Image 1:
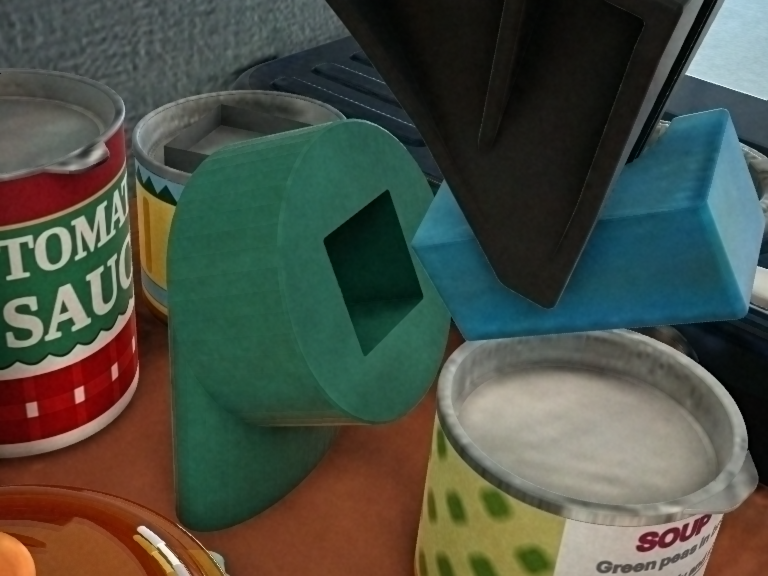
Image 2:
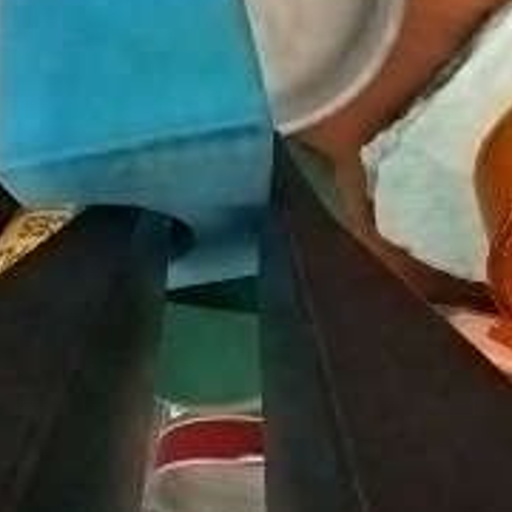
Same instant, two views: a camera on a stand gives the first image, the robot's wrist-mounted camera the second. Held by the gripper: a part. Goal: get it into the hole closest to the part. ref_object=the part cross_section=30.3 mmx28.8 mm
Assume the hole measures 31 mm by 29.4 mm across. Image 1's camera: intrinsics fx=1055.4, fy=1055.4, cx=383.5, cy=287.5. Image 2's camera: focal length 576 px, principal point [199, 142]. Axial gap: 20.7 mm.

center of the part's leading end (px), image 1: [457, 250]
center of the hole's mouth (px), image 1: [376, 270]
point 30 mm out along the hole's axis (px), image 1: [490, 257]
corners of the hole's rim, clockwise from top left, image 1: [322, 239], [388, 188], [424, 297], [364, 357]
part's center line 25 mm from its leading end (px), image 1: [559, 236]
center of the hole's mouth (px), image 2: [206, 244]
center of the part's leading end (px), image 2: [181, 218]
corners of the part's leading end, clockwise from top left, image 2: [106, 168], [240, 145], [266, 273], [116, 299]
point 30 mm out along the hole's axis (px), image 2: [192, 196]
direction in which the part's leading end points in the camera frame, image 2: [0.09, 0.45, 0.89]
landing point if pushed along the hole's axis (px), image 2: [192, 248]
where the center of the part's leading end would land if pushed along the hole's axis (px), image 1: [381, 259]

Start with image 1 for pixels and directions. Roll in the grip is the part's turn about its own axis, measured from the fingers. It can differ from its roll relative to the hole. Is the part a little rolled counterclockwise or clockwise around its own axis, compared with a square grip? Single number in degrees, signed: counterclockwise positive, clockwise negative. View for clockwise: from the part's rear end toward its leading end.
+11

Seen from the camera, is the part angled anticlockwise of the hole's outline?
Yes

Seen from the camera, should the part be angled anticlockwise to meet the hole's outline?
No

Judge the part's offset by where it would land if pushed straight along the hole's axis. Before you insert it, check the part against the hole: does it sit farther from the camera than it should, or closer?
Farther

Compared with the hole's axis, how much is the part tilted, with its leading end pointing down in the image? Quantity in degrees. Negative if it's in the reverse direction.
+1

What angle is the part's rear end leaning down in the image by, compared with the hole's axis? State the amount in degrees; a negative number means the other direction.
-1

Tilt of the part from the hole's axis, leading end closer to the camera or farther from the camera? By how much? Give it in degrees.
1° farther

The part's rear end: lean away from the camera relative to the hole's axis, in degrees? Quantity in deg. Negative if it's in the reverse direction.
-1

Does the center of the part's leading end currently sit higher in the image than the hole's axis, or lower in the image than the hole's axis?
higher

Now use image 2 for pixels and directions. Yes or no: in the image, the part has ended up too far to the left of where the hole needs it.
Yes
